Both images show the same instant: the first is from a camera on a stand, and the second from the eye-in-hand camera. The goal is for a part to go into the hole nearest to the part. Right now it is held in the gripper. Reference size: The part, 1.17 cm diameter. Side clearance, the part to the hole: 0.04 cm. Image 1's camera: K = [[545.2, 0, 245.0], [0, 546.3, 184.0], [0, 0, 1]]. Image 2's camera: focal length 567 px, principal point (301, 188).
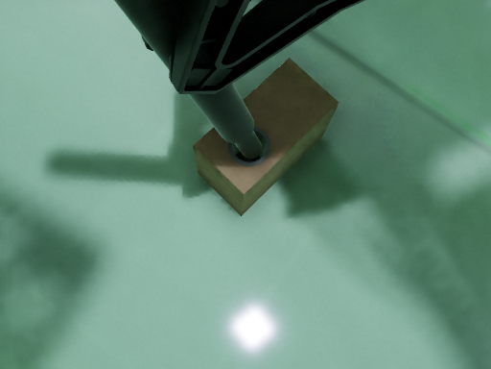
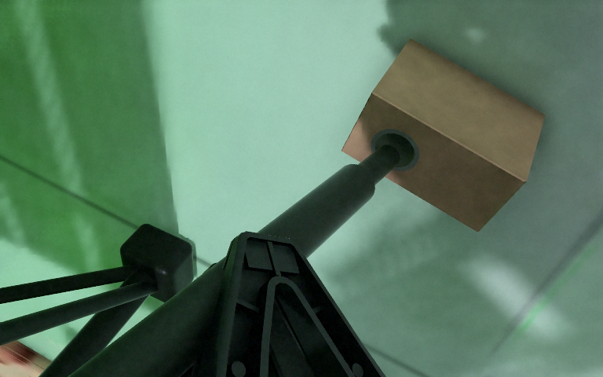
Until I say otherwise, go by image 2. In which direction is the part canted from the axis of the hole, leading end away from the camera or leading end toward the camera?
away
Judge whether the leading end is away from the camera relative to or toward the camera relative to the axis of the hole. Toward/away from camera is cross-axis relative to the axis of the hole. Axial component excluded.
away
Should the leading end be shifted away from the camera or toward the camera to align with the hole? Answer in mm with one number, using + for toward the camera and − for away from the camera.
1.9
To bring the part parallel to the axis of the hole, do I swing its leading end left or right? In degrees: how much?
left, 10.0°
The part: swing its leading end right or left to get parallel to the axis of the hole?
left
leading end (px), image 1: (252, 149)
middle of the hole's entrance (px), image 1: (249, 145)
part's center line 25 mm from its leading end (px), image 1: (235, 124)
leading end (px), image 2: (389, 155)
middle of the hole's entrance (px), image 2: (394, 150)
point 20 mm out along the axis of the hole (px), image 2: (371, 189)
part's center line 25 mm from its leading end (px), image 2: (352, 186)
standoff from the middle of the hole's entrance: 1.2 mm
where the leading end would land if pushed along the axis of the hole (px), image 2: (390, 153)
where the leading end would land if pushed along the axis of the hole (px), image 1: (251, 150)
